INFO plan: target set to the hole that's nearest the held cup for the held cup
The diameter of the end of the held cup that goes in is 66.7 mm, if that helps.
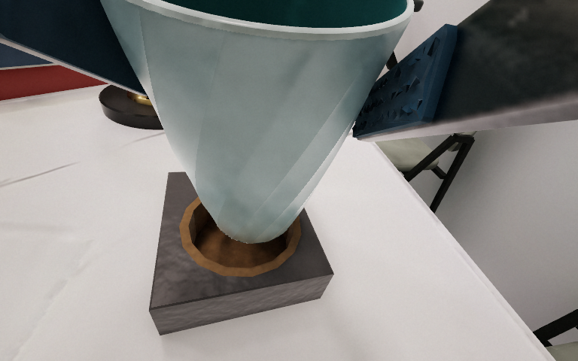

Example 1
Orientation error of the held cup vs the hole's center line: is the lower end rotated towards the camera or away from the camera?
Away
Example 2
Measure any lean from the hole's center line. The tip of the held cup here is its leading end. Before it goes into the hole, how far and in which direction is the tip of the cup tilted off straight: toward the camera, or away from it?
14° away from the camera
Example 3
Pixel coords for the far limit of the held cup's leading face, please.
(257, 171)
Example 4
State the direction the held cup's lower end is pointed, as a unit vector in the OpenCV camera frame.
[-0.14, 0.59, 0.79]
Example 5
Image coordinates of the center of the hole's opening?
(243, 221)
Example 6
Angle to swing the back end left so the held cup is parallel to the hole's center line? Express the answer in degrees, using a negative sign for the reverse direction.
-3
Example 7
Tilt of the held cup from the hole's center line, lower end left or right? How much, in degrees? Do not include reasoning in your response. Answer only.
Right, 3°
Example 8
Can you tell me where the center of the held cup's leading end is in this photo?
(254, 203)
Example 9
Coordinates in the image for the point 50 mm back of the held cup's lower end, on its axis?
(256, 155)
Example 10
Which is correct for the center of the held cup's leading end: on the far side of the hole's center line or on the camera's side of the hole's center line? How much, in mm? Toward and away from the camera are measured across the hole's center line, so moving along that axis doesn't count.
Far side, 10.5 mm
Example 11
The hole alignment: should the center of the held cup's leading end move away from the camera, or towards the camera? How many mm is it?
Towards, 10.5 mm
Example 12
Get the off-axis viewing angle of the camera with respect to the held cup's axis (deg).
31°
